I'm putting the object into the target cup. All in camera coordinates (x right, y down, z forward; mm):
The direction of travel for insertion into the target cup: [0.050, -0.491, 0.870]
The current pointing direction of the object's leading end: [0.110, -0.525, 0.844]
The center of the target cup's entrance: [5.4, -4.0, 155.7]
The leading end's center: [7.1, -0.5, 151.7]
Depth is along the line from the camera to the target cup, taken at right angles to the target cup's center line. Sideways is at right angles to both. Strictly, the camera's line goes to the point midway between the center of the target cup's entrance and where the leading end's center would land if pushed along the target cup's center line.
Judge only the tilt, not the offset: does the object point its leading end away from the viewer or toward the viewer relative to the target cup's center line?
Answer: toward
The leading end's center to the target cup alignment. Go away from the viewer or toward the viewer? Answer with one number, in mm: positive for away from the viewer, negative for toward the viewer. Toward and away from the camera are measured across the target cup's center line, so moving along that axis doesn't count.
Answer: -1.1
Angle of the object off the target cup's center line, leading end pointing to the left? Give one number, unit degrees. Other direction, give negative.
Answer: -3
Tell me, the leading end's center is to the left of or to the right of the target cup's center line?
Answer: right
